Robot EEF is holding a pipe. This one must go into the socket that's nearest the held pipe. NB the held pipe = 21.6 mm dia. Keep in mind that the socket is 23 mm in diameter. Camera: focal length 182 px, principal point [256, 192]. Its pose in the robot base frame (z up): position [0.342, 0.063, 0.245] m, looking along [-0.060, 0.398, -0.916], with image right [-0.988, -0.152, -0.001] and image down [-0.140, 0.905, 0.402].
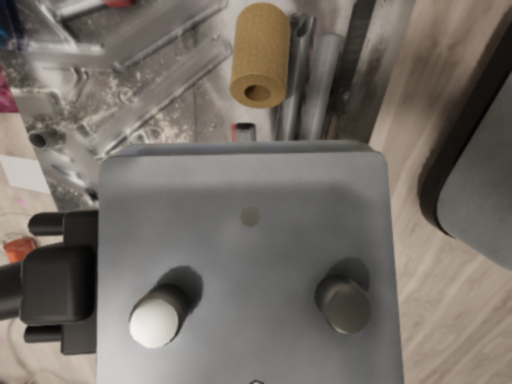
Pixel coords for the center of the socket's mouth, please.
[257, 93]
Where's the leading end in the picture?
[243, 125]
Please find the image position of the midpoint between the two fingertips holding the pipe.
[247, 210]
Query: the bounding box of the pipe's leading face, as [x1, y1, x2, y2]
[230, 122, 255, 127]
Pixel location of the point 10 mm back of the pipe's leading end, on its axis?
[243, 137]
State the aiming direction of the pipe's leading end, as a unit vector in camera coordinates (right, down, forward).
[-0.04, -0.98, -0.18]
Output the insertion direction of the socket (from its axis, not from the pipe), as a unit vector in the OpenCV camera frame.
[0.08, -0.99, 0.07]
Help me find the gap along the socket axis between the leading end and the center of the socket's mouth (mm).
28 mm
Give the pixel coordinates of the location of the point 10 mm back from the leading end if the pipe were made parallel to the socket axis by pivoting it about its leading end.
[242, 136]
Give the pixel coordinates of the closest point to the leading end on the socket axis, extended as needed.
[255, 125]
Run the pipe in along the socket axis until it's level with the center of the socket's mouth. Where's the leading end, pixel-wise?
[246, 93]
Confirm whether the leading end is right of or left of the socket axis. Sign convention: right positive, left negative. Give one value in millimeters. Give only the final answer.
-10
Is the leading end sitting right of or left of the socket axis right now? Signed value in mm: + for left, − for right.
+10
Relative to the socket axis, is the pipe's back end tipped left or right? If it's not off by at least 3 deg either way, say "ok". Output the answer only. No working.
right
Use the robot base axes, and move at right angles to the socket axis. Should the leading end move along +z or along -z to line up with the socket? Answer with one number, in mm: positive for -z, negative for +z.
-1
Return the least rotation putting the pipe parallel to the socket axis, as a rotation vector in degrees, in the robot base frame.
[14, 4, -6]
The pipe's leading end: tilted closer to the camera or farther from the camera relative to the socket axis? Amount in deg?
closer, 14.3 deg
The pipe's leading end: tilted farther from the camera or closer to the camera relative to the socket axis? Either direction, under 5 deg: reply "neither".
closer
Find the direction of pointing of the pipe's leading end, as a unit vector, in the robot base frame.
[0.18, -0.96, -0.23]
